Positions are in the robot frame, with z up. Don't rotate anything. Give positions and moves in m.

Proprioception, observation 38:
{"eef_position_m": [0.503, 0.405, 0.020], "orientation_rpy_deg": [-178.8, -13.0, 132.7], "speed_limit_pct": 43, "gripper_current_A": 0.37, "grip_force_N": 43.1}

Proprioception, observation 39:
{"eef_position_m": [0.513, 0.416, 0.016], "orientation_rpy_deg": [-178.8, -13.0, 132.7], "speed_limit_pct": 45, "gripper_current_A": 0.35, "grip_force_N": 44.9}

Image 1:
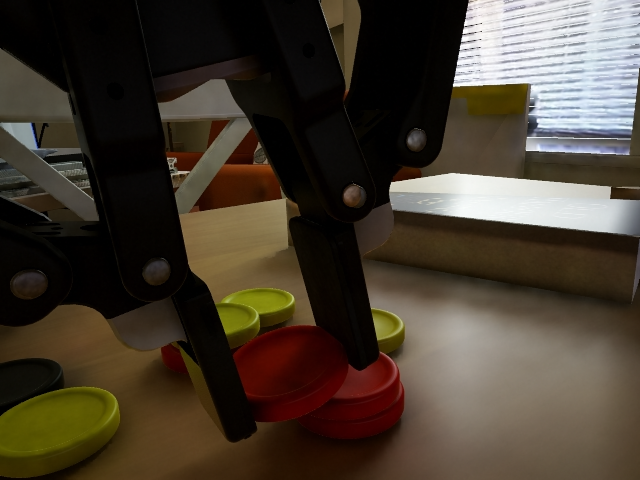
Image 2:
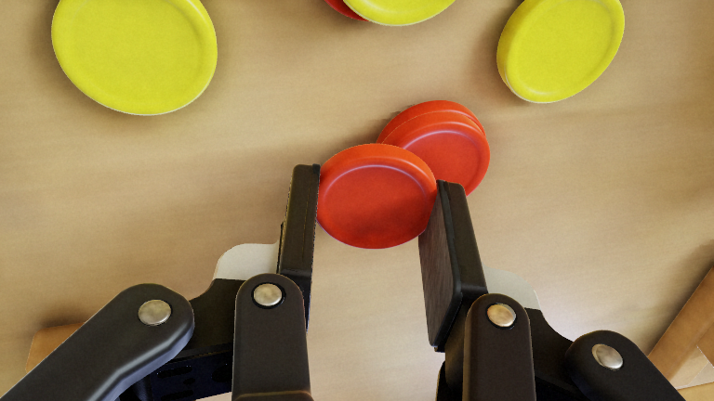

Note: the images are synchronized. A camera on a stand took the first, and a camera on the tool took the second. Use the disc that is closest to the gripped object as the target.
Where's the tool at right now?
[0.513, 0.416, 0.016]

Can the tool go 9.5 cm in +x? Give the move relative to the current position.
[0.095, 0.000, 0.000]

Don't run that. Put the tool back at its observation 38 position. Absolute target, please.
[0.503, 0.405, 0.020]
